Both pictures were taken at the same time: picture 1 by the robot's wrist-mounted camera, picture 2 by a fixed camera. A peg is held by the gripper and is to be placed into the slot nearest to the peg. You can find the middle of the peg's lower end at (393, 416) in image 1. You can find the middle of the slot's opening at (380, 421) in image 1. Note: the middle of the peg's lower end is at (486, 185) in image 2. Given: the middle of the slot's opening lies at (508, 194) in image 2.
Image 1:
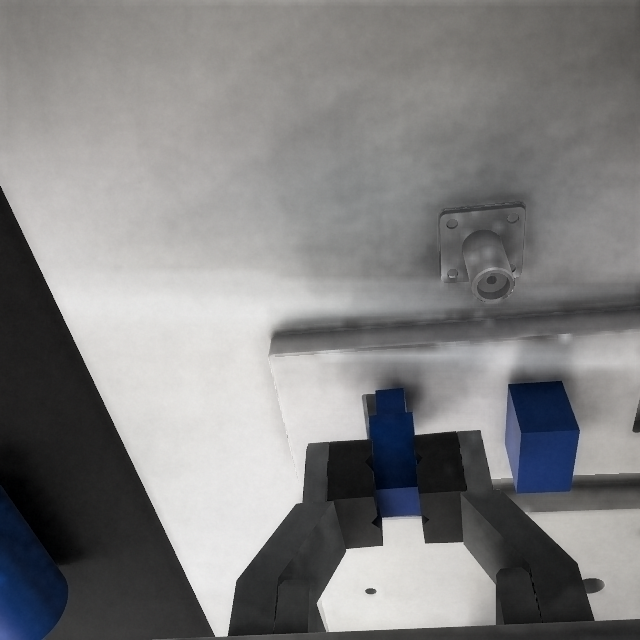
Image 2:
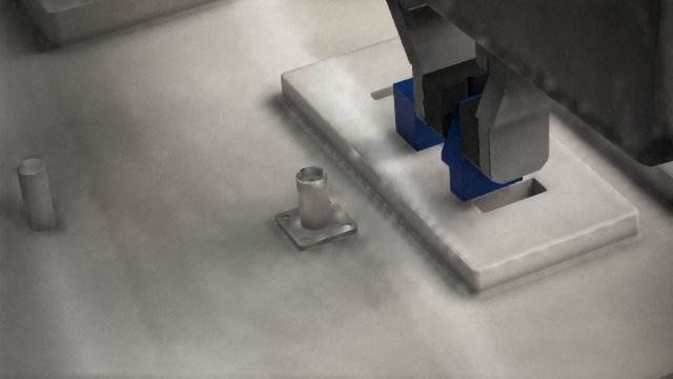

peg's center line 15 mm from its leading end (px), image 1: (396, 464)
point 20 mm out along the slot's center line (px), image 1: (382, 486)
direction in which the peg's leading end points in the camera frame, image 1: [0.04, -0.61, 0.79]
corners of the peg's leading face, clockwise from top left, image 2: (450, 190), (509, 168), (523, 180), (463, 202)
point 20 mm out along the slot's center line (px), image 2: (506, 130)
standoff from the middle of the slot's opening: 3 mm
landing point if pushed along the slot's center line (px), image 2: (487, 193)
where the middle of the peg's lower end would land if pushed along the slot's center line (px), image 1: (392, 408)
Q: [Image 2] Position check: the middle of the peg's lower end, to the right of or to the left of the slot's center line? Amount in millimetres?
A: 6 mm left
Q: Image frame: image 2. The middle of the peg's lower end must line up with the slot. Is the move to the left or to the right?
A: right
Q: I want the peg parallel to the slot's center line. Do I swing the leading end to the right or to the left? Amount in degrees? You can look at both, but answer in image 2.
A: 0°
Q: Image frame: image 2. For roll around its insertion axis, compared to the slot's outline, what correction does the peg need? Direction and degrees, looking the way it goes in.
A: Clockwise 2°
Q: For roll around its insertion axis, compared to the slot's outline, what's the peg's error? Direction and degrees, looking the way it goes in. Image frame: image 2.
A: Counterclockwise 2°
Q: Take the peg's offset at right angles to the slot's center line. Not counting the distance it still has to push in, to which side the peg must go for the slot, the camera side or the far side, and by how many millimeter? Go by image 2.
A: To the camera side, 1 mm.
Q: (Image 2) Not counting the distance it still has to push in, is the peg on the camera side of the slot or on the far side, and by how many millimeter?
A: On the far side, 1 mm.
